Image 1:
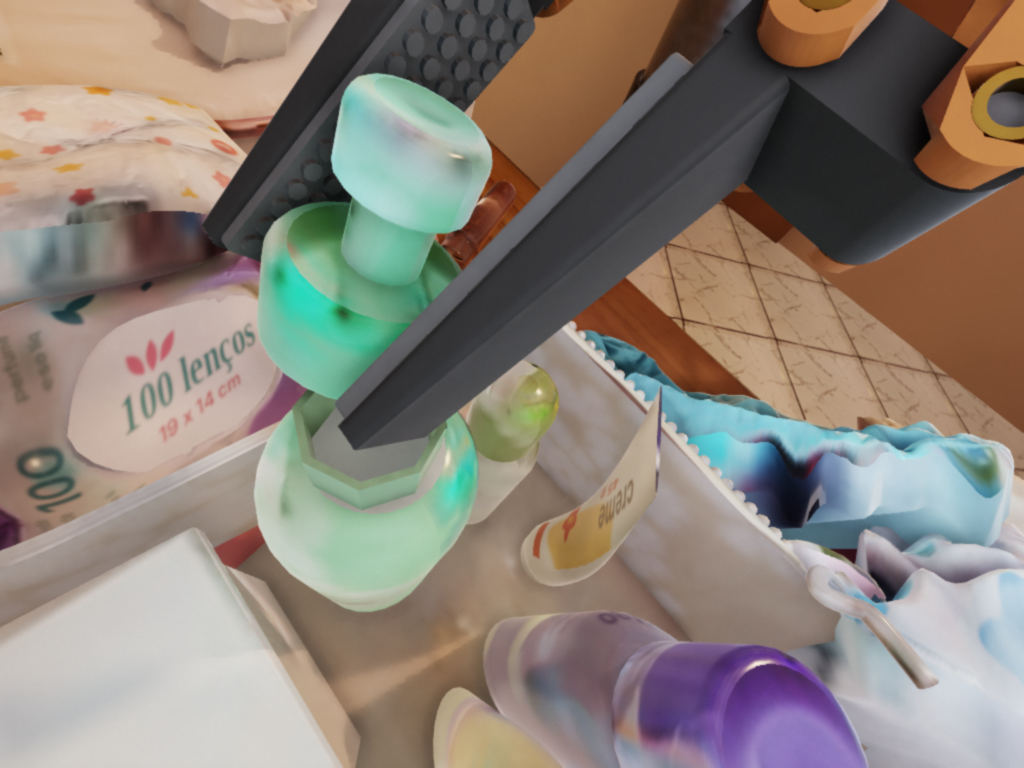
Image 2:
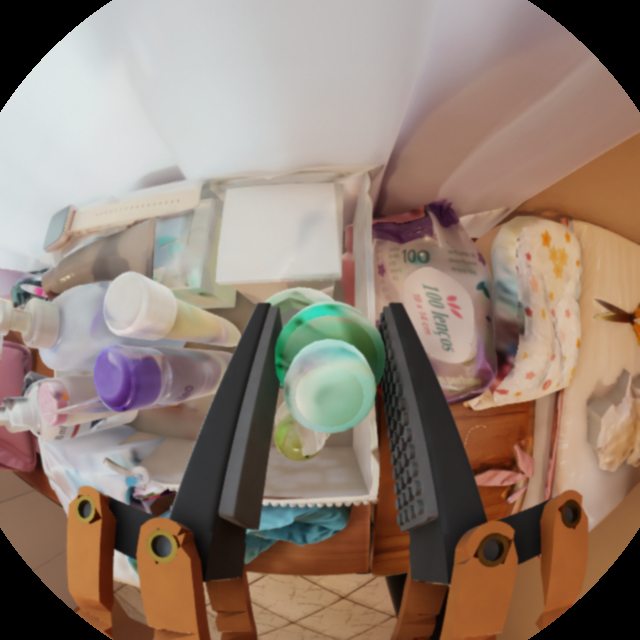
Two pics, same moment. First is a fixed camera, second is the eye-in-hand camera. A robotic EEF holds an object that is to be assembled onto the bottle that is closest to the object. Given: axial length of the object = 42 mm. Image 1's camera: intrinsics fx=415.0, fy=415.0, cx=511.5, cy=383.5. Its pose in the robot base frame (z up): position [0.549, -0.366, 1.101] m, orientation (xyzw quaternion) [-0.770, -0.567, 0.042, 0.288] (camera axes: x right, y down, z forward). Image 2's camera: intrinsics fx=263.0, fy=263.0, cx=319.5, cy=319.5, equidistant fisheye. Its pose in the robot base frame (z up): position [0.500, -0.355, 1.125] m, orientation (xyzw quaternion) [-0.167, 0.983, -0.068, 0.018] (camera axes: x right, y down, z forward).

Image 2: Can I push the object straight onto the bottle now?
Not yet. Tilt the object's back end 15° up in the image, pivoting on its leading end. Shift the object 14.2 mm left and 5.8 mm up in the image. Then slide it straight on.
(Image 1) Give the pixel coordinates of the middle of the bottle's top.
(372, 416)
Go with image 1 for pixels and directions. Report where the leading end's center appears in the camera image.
(358, 333)
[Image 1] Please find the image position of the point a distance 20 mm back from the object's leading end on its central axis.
(384, 251)
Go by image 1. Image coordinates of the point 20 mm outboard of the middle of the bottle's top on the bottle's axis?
(369, 359)
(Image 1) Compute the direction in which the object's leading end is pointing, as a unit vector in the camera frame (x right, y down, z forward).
[-0.46, 0.58, 0.67]
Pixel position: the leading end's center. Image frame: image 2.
(329, 348)
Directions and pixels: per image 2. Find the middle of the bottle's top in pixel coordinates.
(291, 333)
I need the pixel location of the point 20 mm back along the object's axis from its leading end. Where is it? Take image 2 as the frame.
(329, 365)
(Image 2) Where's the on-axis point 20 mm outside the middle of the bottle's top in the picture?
(284, 327)
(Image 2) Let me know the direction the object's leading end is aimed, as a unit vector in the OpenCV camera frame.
[0.04, -0.13, 0.99]
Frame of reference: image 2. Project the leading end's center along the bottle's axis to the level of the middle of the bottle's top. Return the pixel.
(329, 348)
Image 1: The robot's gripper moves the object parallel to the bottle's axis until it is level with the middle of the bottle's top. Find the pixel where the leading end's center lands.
(359, 349)
